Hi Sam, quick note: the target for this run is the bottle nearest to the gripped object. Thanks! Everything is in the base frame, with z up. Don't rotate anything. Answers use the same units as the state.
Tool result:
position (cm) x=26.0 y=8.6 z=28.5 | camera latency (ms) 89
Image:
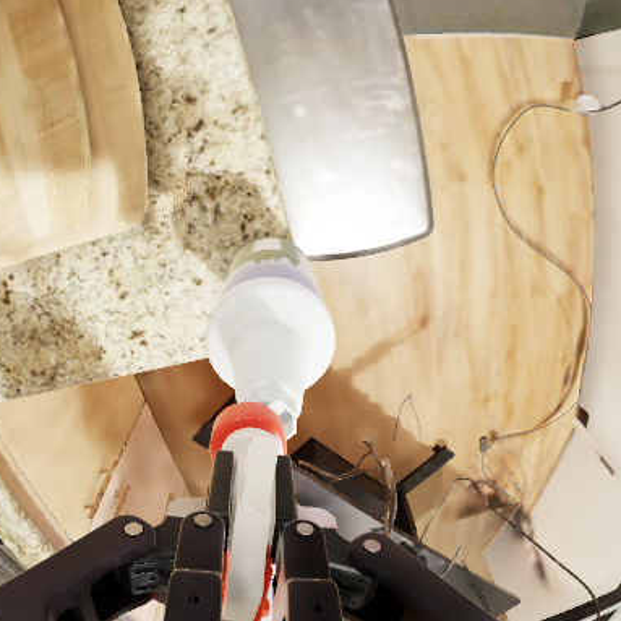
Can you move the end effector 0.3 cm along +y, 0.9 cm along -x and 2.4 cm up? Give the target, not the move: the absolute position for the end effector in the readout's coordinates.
x=25.1 y=8.9 z=30.9
